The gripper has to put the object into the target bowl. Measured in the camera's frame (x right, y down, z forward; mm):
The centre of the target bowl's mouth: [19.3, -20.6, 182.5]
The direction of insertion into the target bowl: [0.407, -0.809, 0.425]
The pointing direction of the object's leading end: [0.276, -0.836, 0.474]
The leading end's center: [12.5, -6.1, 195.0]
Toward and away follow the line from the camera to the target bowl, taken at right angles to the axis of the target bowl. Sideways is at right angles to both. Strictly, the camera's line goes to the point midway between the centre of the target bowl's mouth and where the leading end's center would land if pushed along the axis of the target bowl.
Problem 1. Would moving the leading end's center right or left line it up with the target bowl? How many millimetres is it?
0 mm
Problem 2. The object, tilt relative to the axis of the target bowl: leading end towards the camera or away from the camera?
Away
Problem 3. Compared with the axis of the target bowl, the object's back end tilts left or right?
Right
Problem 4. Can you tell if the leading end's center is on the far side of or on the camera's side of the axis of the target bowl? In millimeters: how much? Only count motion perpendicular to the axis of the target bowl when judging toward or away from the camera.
Far side, 18 mm
